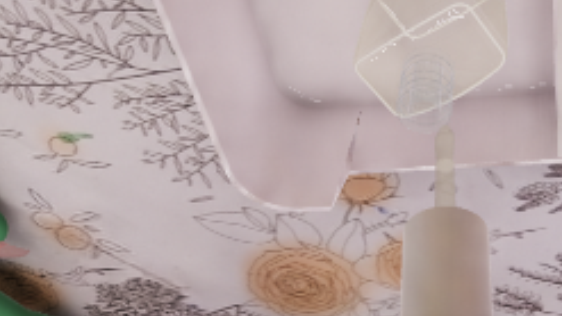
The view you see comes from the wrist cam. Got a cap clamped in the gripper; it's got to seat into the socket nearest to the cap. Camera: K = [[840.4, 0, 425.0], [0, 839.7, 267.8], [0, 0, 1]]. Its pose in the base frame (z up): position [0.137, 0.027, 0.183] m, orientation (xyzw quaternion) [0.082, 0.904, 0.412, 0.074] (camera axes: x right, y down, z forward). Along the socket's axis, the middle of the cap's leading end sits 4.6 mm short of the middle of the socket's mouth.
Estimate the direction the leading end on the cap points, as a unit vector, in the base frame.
[0.05, -0.07, -1.00]

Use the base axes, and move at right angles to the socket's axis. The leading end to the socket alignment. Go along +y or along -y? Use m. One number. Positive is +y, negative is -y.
-0.001

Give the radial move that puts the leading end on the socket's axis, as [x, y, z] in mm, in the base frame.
[4.4, -0.6, 0.0]

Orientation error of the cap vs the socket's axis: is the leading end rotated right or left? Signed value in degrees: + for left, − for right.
4

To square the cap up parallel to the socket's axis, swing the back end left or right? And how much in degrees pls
4 degrees left

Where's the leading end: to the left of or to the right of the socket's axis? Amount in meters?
0.004 m right

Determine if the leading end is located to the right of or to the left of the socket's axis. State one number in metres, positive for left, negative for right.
-0.004

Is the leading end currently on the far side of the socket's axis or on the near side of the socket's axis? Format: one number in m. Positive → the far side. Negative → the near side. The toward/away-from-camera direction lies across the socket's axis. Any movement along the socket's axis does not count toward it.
-0.001

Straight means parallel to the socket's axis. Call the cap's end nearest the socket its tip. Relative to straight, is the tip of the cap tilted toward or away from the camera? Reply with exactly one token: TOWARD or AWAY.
TOWARD

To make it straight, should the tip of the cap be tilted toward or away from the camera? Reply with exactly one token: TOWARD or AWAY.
AWAY

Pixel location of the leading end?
(444, 128)

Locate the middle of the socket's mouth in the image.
(423, 114)

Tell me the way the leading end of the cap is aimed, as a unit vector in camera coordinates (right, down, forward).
[0.00, -0.80, 0.60]

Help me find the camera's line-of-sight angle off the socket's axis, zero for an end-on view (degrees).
39

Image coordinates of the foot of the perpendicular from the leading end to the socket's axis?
(422, 129)

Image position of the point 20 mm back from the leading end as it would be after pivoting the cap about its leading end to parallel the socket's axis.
(438, 199)

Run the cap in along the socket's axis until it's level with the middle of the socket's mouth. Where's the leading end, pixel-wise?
(445, 114)
